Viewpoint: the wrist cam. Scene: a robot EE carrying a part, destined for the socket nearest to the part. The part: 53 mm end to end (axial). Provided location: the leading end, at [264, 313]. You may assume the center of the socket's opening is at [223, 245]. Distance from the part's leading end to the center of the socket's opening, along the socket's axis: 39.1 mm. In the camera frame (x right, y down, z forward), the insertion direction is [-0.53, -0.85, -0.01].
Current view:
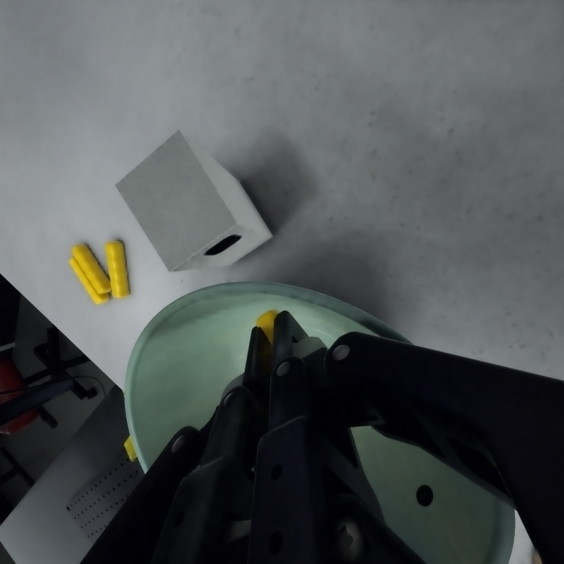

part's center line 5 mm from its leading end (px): [270, 321]
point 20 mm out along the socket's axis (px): [245, 279]
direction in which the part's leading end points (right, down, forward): [-0.56, -0.82, 0.11]
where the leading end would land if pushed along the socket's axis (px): [222, 245]
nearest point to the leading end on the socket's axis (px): [265, 312]
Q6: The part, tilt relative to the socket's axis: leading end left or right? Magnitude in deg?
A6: left, 1 degree
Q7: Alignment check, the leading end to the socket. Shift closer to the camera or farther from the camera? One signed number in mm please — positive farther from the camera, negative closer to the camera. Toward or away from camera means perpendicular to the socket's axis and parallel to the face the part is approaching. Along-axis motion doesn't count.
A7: 2
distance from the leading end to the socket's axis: 2 mm
